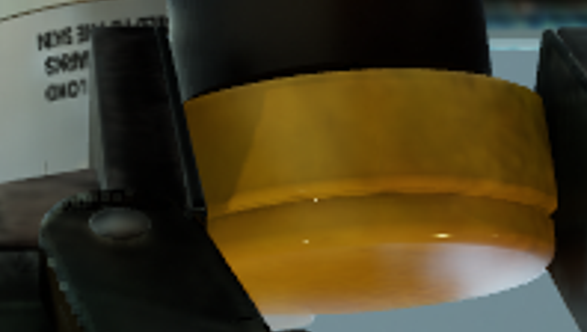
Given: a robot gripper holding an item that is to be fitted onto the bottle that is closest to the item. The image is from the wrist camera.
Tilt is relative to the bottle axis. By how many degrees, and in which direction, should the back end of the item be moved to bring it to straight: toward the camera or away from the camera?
2.2°, away from the camera

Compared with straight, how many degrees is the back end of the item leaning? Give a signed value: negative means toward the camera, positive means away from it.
-2.2°
